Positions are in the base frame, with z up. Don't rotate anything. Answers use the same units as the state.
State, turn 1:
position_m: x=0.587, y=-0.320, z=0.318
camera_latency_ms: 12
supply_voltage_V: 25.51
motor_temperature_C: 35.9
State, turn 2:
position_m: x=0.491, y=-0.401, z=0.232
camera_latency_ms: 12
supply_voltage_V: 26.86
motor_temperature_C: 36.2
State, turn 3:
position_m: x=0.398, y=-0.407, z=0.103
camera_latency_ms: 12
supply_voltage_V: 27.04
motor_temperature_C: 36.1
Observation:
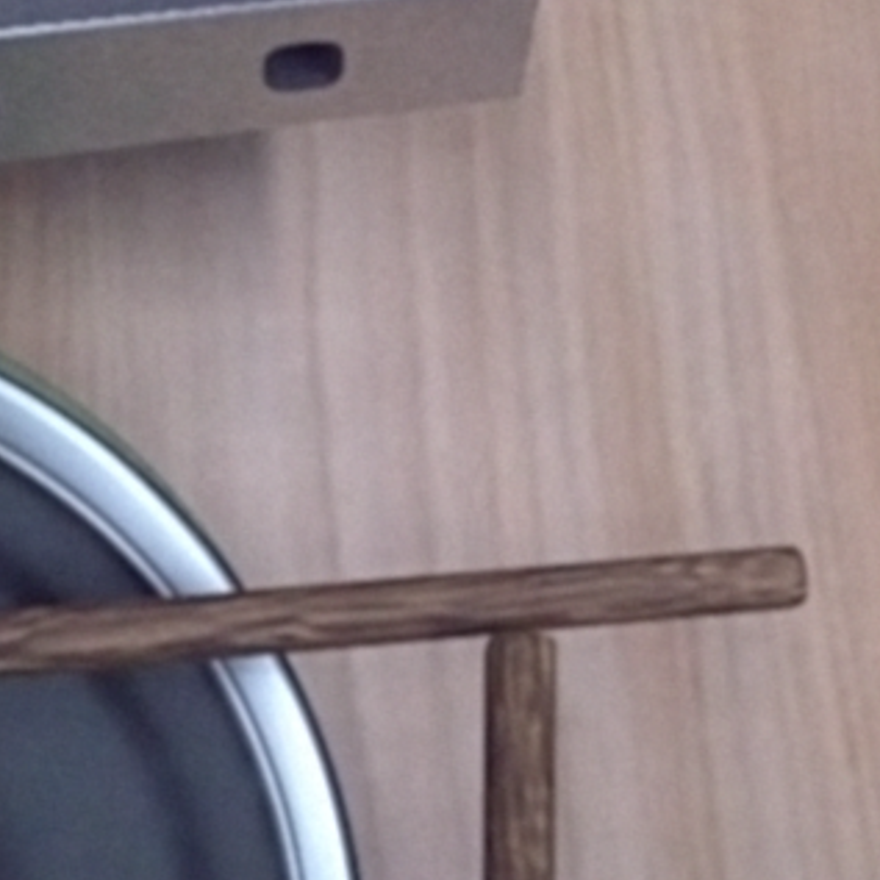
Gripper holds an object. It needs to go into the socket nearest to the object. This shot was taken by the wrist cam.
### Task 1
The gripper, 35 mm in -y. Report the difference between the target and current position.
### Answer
x=0.000, y=-0.035, z=0.000
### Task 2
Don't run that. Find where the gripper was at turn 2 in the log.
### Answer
x=0.491, y=-0.401, z=0.232
